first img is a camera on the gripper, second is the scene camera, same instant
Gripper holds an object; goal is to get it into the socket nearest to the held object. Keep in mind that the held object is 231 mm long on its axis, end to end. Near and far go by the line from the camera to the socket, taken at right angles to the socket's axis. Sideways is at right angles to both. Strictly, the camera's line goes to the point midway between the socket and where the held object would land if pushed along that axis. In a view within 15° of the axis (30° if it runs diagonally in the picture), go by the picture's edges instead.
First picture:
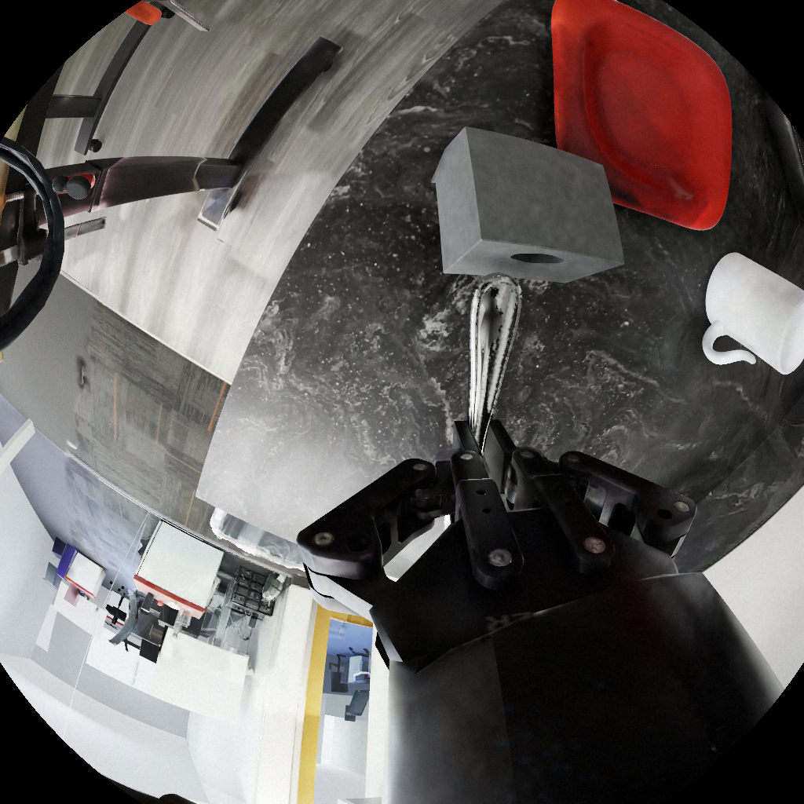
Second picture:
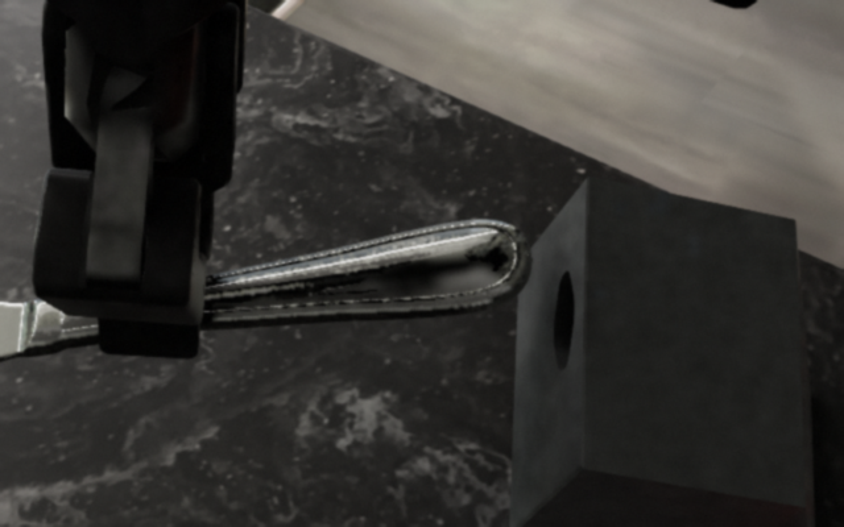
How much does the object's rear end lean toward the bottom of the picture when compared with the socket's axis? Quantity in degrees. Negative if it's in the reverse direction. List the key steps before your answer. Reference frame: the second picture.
Leading end at (531, 257)
50 mm back along its center line: (309, 289)
If it were straight, that would be at (306, 212)
The difference has a component of 75.8 px toward the bottom of the picture
At about 4.66 px/mm, that's 75.8 / 4.66 = 16.3 mm
Its rear end leans asin(16.3 / 50) = 19° that way, so its leading end points toward the top of the picture
Final answer: 19
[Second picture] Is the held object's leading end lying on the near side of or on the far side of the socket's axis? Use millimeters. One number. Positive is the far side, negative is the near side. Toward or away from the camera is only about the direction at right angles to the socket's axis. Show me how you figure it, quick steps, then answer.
The second picture: leading end at (531, 257), socket at (563, 320)
The first picture: leading end at (499, 273), socket at (538, 258)
Let g be the gap along the axis, d the offset away from the second picture's camera, and s the offset downward in the second picture
s ≈ -12.0 mm
In the second picture it looks 9.4 mm out along the axis: 0.95 g + 0.31 d = 9.4
In the first picture it looks -15.2 mm across the axis (right is positive): -0.89 d + 0.45 s = -15.2
Solving: g = 6.3 mm, d = 11.0 mm
Final answer: 11.0
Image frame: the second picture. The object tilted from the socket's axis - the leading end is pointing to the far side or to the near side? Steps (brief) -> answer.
If it were straight, the object would be seen about 73° from end-on
It's seen about 99° from end-on
Its rear end leans 99 - 73 = 26° to the far side, so its leading end points to the near side
Final answer: Near side
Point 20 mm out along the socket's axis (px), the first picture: (543, 309)
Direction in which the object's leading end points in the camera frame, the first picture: [-0.03, -0.78, -0.63]
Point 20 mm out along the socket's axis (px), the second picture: (473, 303)
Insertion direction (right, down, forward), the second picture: [0.95, 0.19, 0.24]
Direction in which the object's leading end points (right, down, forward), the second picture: [0.97, -0.14, -0.21]
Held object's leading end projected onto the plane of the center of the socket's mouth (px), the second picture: (559, 262)
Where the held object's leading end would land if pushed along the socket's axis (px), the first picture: (497, 257)
